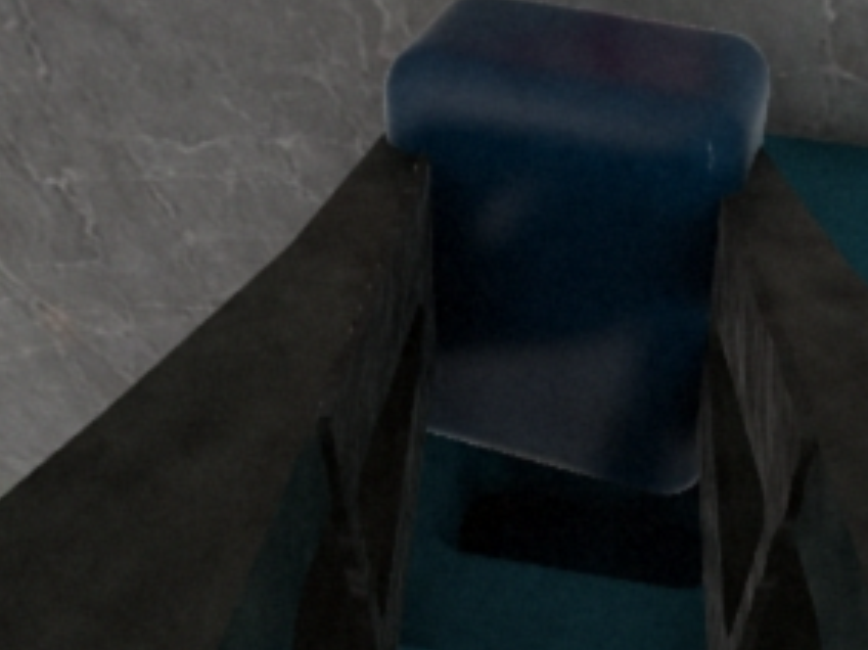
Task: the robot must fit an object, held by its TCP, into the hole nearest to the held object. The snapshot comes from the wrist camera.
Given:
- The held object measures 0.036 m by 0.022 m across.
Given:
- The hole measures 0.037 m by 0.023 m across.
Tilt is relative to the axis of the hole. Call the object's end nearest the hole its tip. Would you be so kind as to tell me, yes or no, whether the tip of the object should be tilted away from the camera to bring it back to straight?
Yes

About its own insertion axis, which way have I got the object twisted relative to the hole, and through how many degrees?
Clockwise, through 9 degrees.

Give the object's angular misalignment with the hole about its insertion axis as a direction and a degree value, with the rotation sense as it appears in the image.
clockwise 9 deg

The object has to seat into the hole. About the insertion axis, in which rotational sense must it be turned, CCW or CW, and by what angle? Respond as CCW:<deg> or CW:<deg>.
CCW:9

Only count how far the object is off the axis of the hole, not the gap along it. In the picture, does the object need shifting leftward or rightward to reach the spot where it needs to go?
It needs shifting rightward.

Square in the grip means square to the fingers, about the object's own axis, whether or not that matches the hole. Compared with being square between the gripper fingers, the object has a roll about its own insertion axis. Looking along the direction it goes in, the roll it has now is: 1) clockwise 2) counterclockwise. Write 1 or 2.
1

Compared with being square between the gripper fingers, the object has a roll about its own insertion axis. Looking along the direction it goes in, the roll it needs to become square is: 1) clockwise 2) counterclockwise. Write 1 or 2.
2

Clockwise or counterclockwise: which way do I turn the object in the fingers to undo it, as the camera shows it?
counterclockwise
